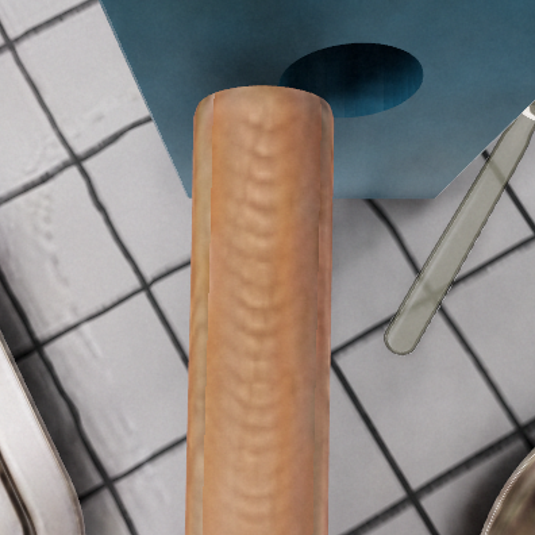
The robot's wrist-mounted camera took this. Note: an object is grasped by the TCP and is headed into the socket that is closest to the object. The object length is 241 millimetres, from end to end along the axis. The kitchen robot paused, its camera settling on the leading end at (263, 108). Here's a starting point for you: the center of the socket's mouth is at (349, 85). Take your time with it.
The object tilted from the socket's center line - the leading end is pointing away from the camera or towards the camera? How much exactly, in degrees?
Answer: towards, 8°

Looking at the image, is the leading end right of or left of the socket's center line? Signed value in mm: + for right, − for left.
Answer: -16

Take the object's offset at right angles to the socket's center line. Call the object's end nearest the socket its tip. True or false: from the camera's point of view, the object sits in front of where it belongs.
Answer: True

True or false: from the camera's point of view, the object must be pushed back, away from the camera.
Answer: True

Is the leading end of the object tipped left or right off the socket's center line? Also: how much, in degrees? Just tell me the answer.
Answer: right, 1°

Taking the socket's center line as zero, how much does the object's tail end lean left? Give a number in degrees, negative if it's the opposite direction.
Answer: +1
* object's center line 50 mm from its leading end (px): (257, 379)
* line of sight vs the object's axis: 70°
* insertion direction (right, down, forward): [0.02, -0.99, 0.13]
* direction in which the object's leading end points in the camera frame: [0.02, -1.00, -0.01]
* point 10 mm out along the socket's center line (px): (349, 136)
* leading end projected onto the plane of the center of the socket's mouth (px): (263, 79)
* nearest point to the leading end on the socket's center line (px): (349, 114)
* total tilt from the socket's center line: 8°
